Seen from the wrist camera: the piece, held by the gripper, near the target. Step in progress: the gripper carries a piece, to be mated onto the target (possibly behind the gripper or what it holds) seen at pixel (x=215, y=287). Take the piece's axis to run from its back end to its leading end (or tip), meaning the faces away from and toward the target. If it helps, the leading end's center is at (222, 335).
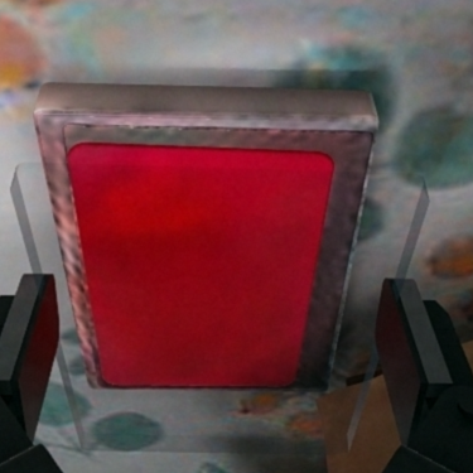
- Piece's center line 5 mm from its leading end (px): (222, 352)
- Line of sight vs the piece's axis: 60°
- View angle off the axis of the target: 53°
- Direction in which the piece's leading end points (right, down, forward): [-0.01, -0.73, 0.68]
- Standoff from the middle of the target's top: 22.4 mm
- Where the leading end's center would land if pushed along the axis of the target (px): (221, 268)
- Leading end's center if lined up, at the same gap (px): (216, 354)
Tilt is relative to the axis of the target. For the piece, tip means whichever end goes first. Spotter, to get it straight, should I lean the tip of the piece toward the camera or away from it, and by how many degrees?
Away from the camera, 3°
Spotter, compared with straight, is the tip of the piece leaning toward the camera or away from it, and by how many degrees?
Toward the camera, 3°
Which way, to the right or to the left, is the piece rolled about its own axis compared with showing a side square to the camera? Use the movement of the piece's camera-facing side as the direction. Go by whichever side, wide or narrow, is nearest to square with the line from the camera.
Right
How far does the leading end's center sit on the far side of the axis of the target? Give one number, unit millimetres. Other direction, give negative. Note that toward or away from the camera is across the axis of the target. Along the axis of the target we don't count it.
-8.8
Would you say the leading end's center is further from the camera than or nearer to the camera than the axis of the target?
Nearer
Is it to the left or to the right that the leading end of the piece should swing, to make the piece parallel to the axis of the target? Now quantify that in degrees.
1° left
